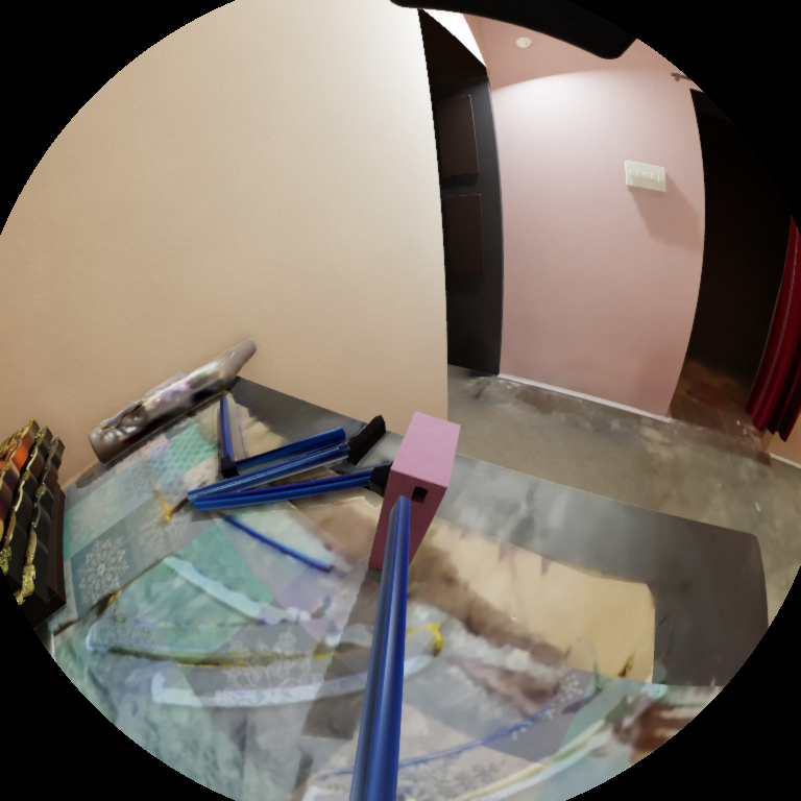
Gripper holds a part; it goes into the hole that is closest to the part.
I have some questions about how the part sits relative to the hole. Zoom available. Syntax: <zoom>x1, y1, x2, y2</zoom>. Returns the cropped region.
<zoom>290, 400, 460, 570</zoom>
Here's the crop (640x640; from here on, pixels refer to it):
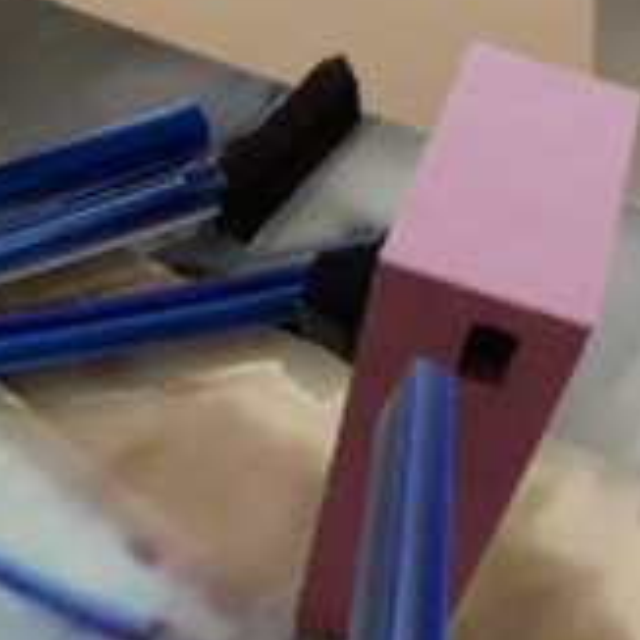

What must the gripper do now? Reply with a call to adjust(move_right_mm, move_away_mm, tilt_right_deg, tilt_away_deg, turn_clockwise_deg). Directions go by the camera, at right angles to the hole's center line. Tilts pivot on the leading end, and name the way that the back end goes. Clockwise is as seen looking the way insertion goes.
adjust(5.8, 8.7, -9, 21, -12)

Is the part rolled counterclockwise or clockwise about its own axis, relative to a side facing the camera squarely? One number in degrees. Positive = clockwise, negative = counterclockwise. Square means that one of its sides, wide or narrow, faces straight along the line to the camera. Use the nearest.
22

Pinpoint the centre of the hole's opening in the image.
[488, 356]

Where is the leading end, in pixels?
[416, 395]

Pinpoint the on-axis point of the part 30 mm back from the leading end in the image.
[398, 605]

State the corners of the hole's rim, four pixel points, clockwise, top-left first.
[472, 320], [523, 336], [502, 389], [454, 374]

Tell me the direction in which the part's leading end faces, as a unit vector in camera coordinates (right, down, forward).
[0.05, -0.22, 0.97]

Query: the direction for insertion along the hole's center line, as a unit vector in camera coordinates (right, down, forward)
[0.27, -0.51, 0.81]

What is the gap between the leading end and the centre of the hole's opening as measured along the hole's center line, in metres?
0.015 m
